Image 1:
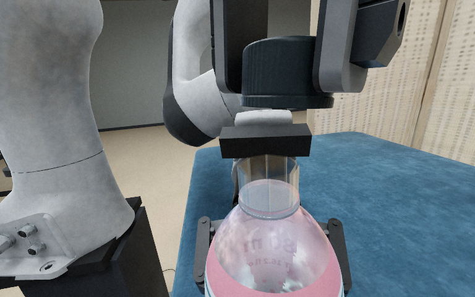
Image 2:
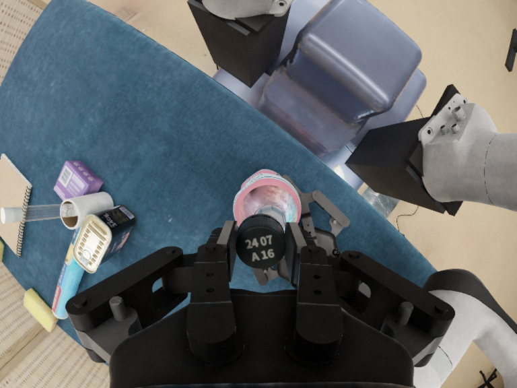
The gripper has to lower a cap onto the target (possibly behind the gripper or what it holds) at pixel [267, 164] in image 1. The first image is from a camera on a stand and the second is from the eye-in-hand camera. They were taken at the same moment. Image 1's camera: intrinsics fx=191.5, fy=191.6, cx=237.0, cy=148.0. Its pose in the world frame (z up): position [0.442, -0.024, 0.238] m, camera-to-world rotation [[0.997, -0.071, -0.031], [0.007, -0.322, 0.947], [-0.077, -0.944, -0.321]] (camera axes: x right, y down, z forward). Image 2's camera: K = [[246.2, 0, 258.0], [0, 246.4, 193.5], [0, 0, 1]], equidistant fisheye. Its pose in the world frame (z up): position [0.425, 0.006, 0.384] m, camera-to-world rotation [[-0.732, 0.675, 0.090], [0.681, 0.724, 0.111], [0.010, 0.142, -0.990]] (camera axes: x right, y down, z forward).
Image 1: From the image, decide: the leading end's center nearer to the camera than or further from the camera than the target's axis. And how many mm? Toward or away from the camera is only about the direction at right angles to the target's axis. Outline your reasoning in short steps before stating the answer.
Image 1: leading end at (284, 106), target at (267, 164)
Image 2: leading end at (260, 235), target at (270, 225)
Let g be the gap along the axis, d the offset away from image 1's camera, and s the offset to the right in image 1
s ≈ 6.6 mm
In image 1 it looks 20.4 mm out along the axis: 0.91 g + 0.41 d - 0.02 s = 20.4
In image 2 it looks 5.1 mm out along the axis: 0.27 g + 0.9 d + 0.34 s = 5.1
Solving: g = 24.4 mm, d = -4.2 mm
Answer: 4.2 mm nearer
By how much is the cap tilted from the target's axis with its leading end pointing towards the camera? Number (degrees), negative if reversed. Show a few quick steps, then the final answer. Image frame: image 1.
If it were straight, the cap would be seen about 83° from end-on
It's seen about 88° from end-on
Its tail end leans 88 - 83 = 5° further from the camera, so its leading end points nearer to the camera
Answer: +5
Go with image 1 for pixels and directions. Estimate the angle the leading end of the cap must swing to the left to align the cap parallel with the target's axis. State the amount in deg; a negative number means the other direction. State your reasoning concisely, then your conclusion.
Leading end at (284, 106)
10 mm back along its center line: (286, 76)
If it were straight, that would be at (284, 76)
The difference has a component of 2.3 px to the right
At about 3.06 px/mm, that's 2.3 / 3.06 = 0.8 mm
Its tail end leans asin(0.8 / 10) = 5° that way, so its leading end points to the left
Answer: -5
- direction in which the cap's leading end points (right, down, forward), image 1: [-0.01, 0.97, 0.25]
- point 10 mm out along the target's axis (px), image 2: (271, 229)
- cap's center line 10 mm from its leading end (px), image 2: (260, 242)
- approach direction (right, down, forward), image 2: [-0.01, -0.14, 0.99]
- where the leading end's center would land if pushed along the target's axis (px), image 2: (260, 225)
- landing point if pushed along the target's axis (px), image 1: (284, 169)
